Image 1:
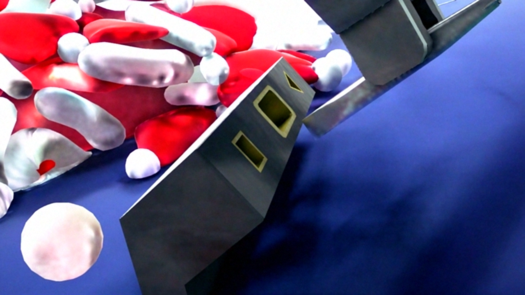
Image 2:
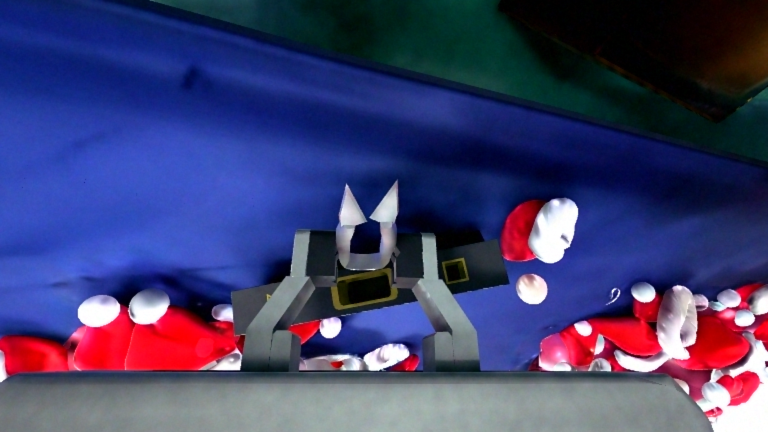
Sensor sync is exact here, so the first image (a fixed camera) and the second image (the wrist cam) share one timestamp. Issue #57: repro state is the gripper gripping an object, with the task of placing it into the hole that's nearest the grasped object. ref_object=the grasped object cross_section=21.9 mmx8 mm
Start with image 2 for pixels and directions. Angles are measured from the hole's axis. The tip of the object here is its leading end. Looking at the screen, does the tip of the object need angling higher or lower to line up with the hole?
Higher
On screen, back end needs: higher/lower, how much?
Lower, 5°
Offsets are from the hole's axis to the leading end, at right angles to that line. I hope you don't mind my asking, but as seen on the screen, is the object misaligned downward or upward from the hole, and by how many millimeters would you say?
Upward, 13 mm
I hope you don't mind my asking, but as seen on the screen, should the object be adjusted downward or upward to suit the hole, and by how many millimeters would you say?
Downward, 13 mm
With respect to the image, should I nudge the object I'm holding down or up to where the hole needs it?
down
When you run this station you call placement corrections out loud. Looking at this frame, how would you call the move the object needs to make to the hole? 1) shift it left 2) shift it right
1
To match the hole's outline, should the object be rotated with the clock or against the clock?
against
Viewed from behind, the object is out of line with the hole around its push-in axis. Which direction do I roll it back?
Counterclockwise
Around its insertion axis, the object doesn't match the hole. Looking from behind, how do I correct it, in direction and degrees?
Counter-clockwise by 9°
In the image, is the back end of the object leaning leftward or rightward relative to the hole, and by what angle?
Rightward, 11°
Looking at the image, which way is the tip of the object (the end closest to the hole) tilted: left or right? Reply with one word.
left
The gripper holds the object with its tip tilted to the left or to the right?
The tip is tilted to the left.
